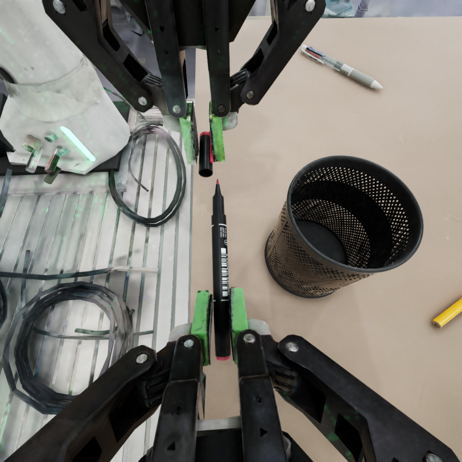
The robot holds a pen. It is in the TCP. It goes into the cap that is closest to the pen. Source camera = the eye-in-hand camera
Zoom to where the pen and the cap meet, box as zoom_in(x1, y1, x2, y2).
zoom_in(160, 140, 260, 240)
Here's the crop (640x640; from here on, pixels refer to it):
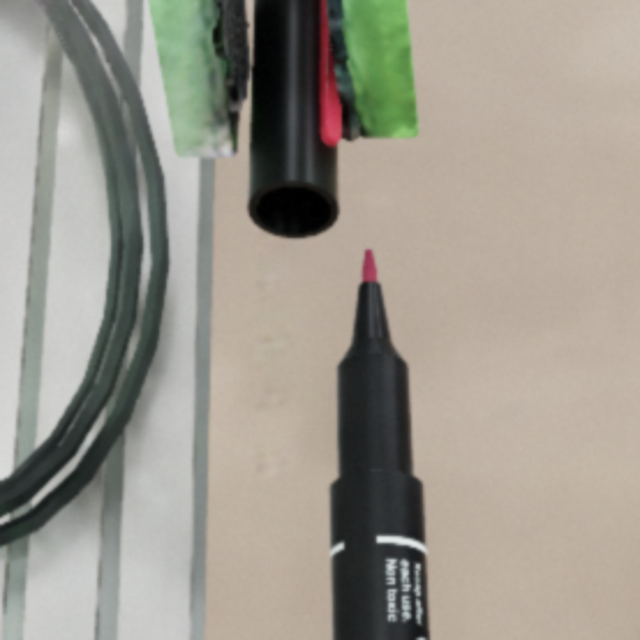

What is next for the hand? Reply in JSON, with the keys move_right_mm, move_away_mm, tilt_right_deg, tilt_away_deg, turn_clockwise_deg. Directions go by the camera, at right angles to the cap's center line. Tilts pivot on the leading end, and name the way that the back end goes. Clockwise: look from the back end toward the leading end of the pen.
{"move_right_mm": -9.0, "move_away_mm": -3.6, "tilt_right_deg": -1, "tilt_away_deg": -6, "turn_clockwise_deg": 0}

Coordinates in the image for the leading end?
[368, 249]

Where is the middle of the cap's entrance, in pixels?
[293, 210]

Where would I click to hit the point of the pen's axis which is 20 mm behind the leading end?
[373, 400]

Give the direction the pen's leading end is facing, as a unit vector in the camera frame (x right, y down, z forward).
[-0.05, -0.95, 0.31]

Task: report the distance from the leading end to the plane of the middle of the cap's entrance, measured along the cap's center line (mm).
3

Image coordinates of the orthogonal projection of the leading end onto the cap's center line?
[293, 230]

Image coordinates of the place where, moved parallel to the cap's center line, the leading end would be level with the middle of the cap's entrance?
[368, 230]

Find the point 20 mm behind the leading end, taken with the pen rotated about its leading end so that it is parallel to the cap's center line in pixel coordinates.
[371, 392]
